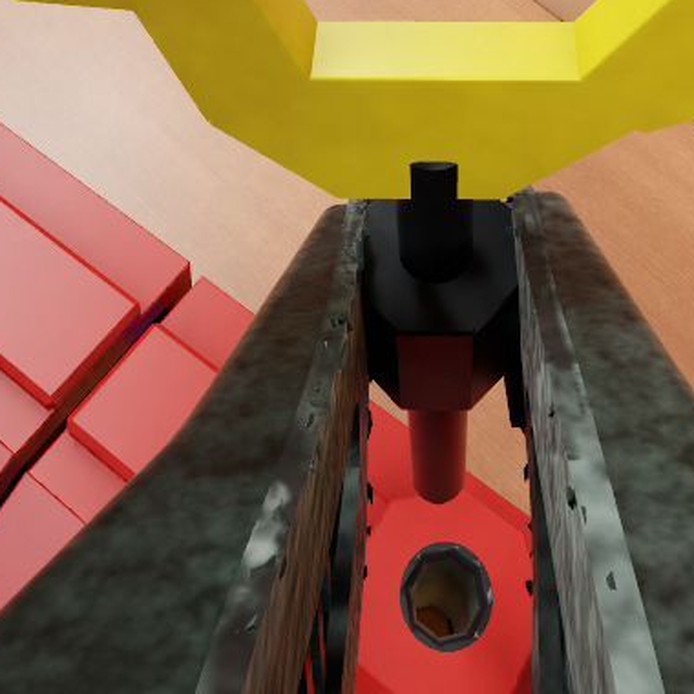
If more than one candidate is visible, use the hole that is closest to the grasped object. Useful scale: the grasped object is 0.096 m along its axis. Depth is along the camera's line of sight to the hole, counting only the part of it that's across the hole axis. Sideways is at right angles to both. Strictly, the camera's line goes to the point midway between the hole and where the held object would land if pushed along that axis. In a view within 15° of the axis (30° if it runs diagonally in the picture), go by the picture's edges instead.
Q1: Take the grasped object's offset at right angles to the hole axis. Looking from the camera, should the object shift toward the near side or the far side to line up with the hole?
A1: Near side
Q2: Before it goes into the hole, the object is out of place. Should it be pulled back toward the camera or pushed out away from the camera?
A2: Pulled back
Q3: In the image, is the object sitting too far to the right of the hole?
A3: No
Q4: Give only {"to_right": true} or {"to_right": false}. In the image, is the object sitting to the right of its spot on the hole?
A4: {"to_right": false}
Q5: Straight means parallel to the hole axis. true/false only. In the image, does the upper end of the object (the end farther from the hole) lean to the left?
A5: true
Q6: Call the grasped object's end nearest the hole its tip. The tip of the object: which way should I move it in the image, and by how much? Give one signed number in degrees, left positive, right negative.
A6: 7°
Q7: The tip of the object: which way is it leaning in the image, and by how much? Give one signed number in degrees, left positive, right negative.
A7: -7°
